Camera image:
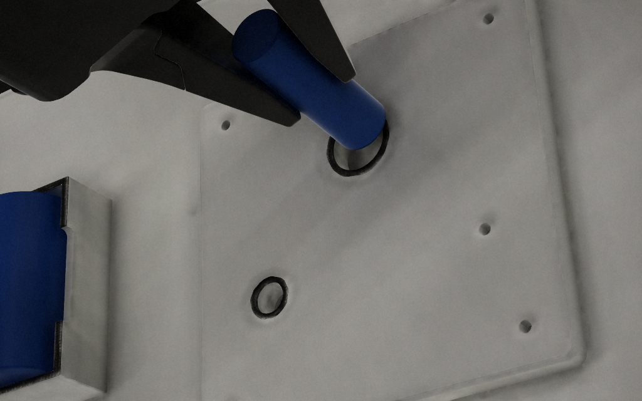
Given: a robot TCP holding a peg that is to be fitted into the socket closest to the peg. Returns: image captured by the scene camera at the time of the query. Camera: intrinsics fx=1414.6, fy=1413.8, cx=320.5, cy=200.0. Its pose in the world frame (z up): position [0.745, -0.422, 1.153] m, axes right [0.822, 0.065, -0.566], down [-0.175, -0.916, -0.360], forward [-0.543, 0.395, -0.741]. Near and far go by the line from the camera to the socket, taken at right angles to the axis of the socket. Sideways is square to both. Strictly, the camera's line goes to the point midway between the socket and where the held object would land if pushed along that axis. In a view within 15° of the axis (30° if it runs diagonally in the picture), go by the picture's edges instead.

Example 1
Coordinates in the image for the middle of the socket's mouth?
(357, 142)
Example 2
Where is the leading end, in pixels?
(363, 125)
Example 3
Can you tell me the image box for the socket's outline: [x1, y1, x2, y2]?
[332, 114, 383, 170]
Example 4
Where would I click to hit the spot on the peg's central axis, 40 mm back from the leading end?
(276, 52)
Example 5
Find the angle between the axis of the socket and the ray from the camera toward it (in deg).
42 degrees
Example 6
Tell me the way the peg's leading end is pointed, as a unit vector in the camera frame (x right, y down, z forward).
[0.57, 0.43, 0.70]
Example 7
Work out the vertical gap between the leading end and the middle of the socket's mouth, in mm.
4.9 mm
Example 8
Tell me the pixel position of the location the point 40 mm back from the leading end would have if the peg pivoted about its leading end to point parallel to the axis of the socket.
(277, 62)
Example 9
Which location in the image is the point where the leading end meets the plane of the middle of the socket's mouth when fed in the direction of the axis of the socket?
(372, 132)
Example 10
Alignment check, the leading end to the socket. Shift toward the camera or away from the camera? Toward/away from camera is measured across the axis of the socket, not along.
Away
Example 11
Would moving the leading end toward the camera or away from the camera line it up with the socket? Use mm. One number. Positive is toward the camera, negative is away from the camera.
-2.6
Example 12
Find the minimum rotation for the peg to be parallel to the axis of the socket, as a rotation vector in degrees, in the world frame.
[5, 1, 0]
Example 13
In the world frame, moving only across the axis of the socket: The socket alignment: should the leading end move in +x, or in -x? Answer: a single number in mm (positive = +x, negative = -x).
-4.9
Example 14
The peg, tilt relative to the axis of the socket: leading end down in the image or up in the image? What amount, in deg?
Down, 3 degrees
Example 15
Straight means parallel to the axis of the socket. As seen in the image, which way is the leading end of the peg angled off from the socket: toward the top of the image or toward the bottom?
bottom
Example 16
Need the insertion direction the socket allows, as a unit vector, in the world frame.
[0.00, 0.00, -1.00]
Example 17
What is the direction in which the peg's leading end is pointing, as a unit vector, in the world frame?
[0.02, -0.08, -1.00]
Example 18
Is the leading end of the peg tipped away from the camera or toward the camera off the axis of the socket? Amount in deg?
Toward, 4 degrees
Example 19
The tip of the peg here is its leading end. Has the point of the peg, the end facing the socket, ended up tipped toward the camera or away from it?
Toward the camera
